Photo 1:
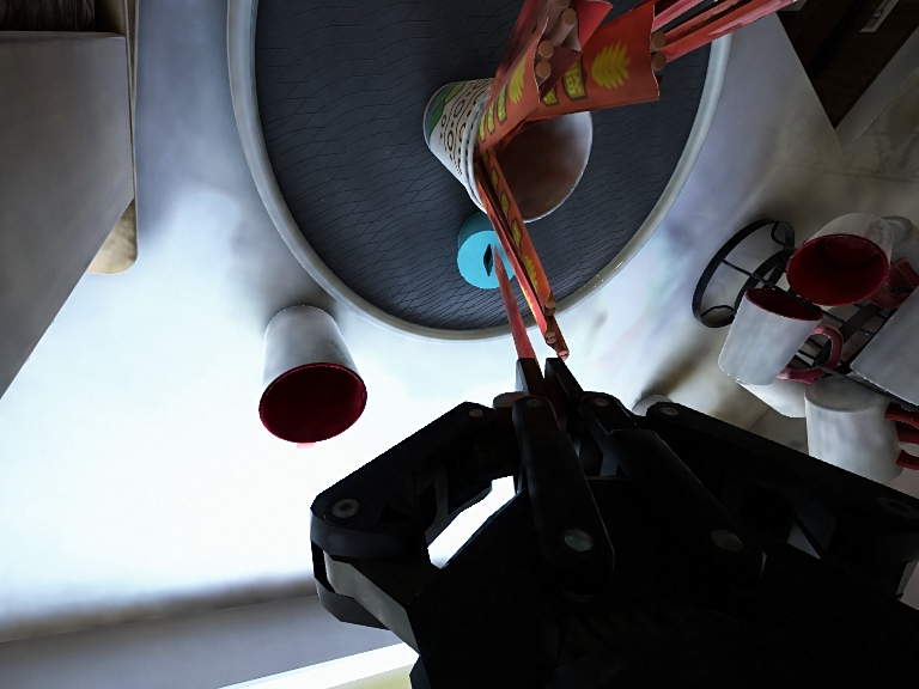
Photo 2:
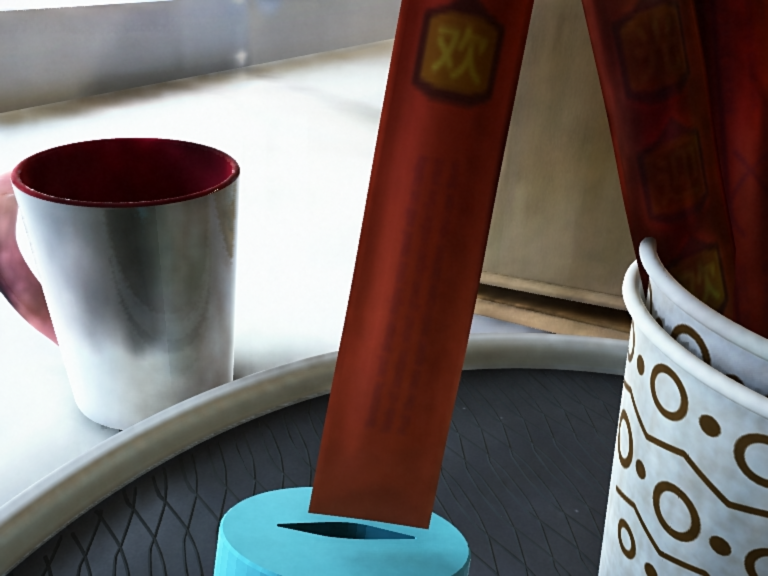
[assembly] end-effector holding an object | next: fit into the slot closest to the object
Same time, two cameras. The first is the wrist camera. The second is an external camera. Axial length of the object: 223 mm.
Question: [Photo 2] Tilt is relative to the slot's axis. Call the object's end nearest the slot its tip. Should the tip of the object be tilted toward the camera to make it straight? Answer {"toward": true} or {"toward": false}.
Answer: {"toward": true}
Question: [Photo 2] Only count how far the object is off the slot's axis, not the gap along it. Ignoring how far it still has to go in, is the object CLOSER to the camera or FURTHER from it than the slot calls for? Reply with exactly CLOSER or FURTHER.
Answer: CLOSER
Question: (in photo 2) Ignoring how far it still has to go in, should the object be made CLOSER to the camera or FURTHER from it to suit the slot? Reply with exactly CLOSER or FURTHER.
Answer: FURTHER
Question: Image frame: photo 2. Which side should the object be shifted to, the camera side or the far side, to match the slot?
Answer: The far side, 4.9 mm.
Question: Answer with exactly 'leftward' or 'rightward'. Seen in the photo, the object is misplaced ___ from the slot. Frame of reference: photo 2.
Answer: rightward
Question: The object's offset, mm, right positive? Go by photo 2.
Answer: 4.4 mm
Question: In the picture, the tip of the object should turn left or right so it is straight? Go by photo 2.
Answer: right
